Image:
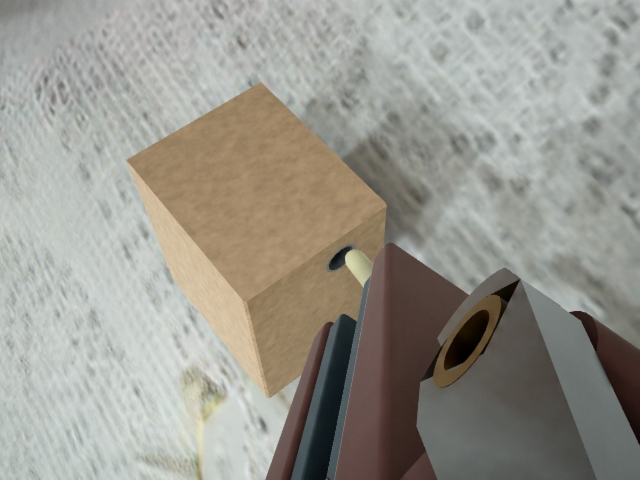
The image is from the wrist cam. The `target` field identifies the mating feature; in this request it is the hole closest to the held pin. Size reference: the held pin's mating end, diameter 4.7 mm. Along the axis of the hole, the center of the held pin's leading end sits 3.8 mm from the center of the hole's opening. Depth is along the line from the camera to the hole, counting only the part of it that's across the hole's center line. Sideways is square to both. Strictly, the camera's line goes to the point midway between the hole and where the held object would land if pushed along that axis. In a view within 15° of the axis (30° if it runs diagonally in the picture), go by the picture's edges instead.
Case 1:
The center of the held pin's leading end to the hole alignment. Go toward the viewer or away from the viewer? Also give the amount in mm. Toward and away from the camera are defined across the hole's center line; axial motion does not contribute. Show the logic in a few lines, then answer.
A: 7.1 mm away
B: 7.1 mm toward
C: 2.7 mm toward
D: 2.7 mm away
Leading end at (350, 254), hole at (341, 258)
Gap along the axis ≈ 3.8 mm
Pushed straight in, it lands at (336, 239)
Its miss has a component of 16.5 px toward the viewer
Scale that way ≈ 2.32 px/mm
Offset = 16.5 / 2.32 = 7.1 mm
Final answer: A
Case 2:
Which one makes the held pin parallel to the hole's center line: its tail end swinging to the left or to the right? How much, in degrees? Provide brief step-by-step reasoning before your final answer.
Leading end at (350, 254)
10 mm back along its center line: (384, 294)
If it were straight, that would be at (389, 294)
The difference has a component of 3.0 px to the left
At about 6.09 px/mm, that's 3.0 / 6.09 = 0.5 mm
Its tail end leans asin(0.5 / 10) = 3° that way, so its leading end points to the right
Final answer: right, 3°
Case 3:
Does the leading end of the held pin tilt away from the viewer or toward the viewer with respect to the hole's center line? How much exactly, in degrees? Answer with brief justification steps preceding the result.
If it were straight, the held pin would be seen about 67° from end-on
It's seen about 59° from end-on
Its tail end leans 67 - 59 = 8° toward the viewer, so its leading end points away from the viewer
Final answer: away, 8°
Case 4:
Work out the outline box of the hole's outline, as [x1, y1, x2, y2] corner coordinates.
[328, 246, 353, 270]
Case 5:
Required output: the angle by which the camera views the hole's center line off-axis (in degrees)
66°
